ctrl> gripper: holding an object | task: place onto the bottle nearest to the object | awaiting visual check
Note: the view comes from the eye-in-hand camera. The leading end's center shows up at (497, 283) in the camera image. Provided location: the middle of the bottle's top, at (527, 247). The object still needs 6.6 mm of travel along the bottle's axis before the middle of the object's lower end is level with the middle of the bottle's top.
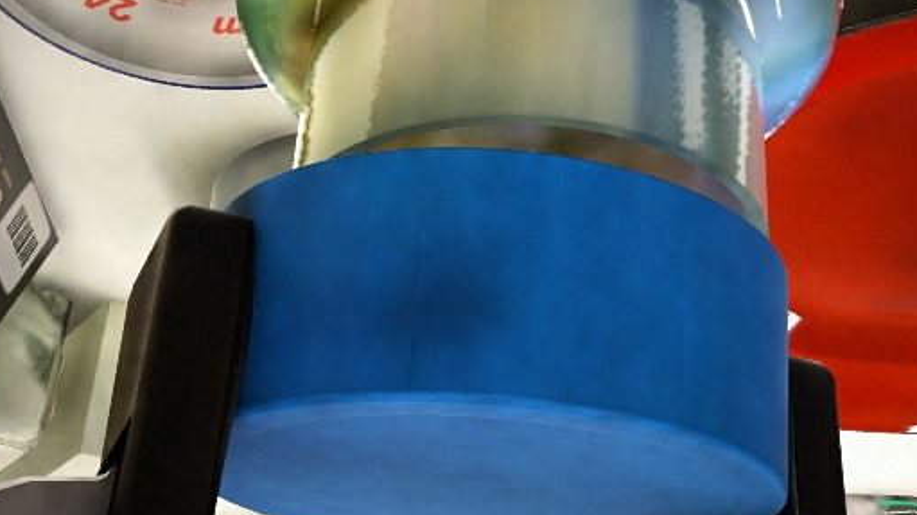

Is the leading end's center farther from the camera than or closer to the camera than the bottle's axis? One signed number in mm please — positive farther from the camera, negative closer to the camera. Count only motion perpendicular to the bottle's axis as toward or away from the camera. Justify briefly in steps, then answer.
Leading end at (497, 283), bottle at (527, 247)
Gap along the axis ≈ 6.6 mm
Pushed straight on, it lands at (500, 227)
Its miss has a component of 18.2 px closer to the camera
Scale that way ≈ 4.36 px/mm
Offset = 18.2 / 4.36 = 4.2 mm
Answer: -4.2
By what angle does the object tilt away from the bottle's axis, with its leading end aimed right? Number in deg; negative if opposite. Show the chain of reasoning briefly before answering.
Leading end at (497, 283)
20 mm back along its center line: (483, 470)
If it were straight, that would be at (487, 466)
The difference has a component of 4.4 px left
At about 10.18 px/mm, that's 4.4 / 10.18 = 0.4 mm
Its rear end leans asin(0.4 / 20) = 1° that way, so its leading end points right
Answer: 1
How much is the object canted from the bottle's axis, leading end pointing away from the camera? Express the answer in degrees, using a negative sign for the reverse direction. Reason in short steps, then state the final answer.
If it were straight, the object would be seen about 64° from end-on
It's seen about 67° from end-on
Its rear end leans 67 - 64 = 3° farther from the camera, so its leading end points closer to the camera
Answer: -3
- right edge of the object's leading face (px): (782, 302)
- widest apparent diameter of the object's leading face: 580 px
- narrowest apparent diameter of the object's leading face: 229 px
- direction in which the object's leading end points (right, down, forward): [0.06, -0.92, 0.39]
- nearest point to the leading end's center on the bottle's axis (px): (524, 302)
